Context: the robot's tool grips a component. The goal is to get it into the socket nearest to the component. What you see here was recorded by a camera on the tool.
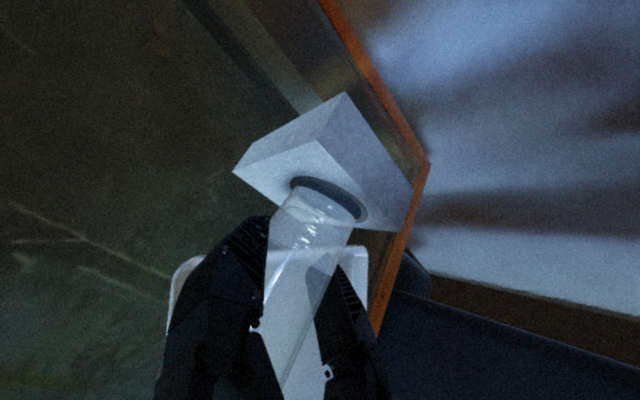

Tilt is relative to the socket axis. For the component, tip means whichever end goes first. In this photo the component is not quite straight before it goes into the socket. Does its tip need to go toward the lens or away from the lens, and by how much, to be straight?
Away from the lens, 9°
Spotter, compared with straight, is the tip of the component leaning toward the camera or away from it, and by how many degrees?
Toward the camera, 9°
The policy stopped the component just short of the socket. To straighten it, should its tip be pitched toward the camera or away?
Its tip should be pitched away from the camera.
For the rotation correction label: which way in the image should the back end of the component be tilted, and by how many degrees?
Right, 4°
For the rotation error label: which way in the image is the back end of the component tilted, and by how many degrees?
Left, 4°
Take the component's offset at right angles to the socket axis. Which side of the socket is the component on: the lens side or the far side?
the lens side
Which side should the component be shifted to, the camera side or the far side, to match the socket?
The far side, 10 mm.
